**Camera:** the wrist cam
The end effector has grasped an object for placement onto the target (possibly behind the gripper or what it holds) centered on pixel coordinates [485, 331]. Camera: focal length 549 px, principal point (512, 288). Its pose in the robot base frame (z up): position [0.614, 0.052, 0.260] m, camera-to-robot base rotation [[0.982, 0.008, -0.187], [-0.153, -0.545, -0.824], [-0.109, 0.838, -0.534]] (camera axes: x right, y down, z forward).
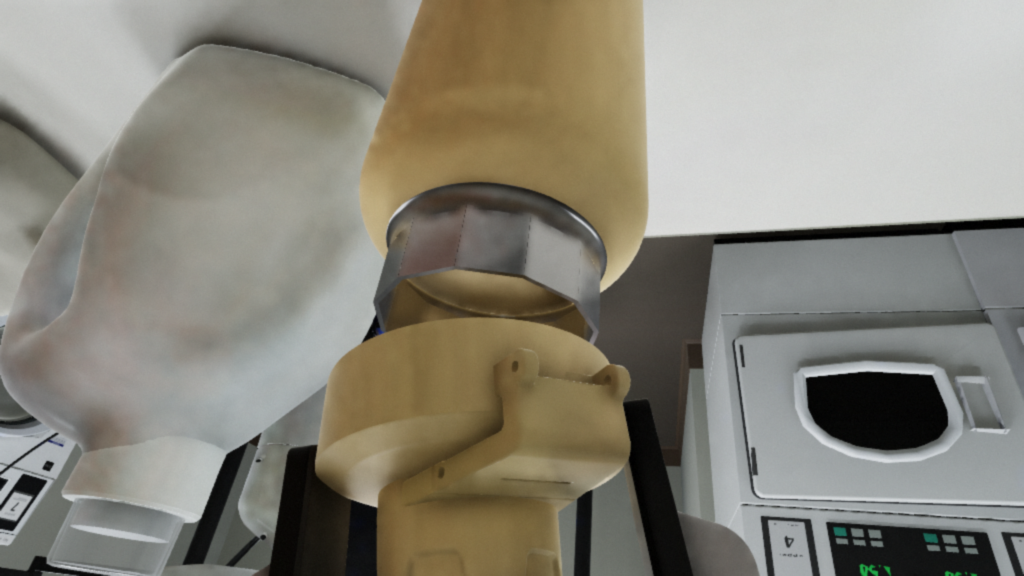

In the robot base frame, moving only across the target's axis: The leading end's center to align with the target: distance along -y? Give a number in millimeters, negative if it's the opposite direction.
8.0

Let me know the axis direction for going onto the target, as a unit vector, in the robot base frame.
[0.00, 0.00, -1.00]

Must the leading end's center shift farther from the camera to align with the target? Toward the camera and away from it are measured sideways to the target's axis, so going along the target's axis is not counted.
yes

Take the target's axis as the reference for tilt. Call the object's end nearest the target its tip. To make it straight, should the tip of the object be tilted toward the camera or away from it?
The tip should be tilted 4.4° toward the camera.

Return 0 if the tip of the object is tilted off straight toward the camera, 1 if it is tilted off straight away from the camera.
1

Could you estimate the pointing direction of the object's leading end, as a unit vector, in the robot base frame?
[-0.17, -0.03, -0.98]

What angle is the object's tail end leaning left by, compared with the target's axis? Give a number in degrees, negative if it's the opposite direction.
-9.1

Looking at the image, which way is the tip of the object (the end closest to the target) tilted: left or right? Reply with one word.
left

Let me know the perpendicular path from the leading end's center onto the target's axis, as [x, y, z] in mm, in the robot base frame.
[-1.4, -8.0, 0.0]
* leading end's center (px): (473, 392)
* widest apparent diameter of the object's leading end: 285 px
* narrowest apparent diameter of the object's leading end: 127 px
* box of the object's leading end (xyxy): [327, 316, 612, 443]
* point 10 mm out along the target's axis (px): (480, 363)
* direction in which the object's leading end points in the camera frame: [-0.06, -0.81, 0.58]
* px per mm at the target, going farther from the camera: 1.6
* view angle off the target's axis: 62.6 deg
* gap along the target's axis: 21.6 mm
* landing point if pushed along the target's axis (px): (484, 317)
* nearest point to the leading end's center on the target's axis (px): (474, 404)
